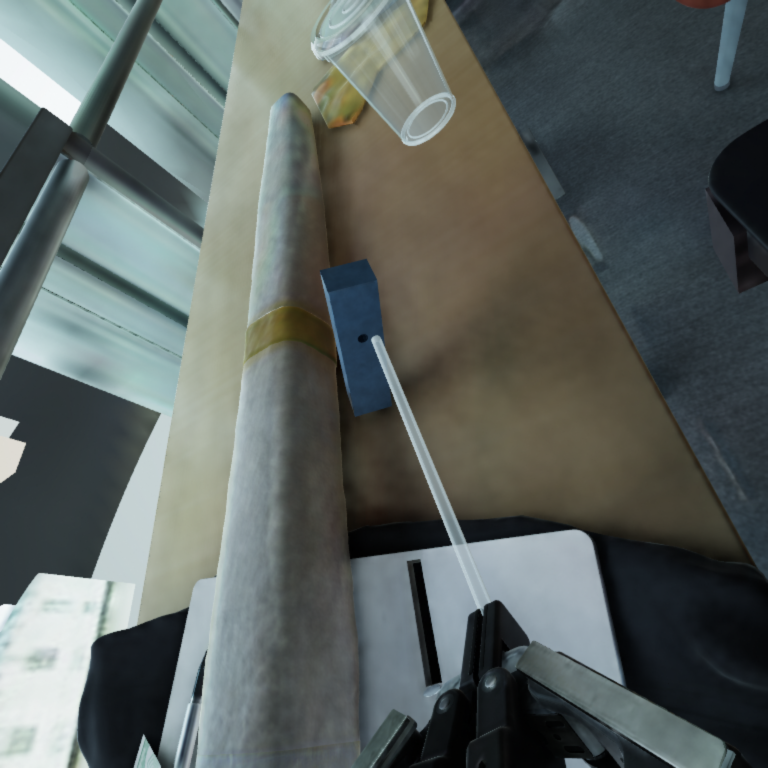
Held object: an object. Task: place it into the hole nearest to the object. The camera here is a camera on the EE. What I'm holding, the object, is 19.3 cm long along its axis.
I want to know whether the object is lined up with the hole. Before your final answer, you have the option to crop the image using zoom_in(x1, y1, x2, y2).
zoom_in(320, 300, 420, 400)
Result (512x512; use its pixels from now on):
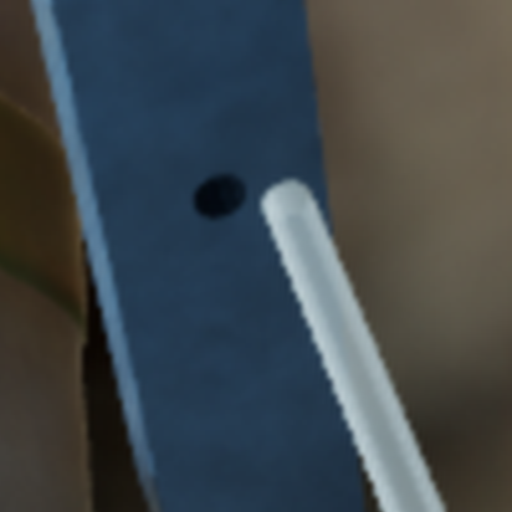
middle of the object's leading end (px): (286, 199)
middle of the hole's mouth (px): (219, 196)
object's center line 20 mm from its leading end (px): (333, 313)
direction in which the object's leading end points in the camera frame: [-0.28, -0.71, 0.65]
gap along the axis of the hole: 0.12 cm
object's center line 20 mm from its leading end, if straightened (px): (335, 310)
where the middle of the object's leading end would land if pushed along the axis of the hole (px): (284, 193)
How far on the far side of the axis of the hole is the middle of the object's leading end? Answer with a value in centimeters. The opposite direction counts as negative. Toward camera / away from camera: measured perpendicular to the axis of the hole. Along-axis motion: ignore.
+0.37
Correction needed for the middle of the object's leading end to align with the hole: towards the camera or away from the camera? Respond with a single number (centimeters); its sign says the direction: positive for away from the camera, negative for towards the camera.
-0.37
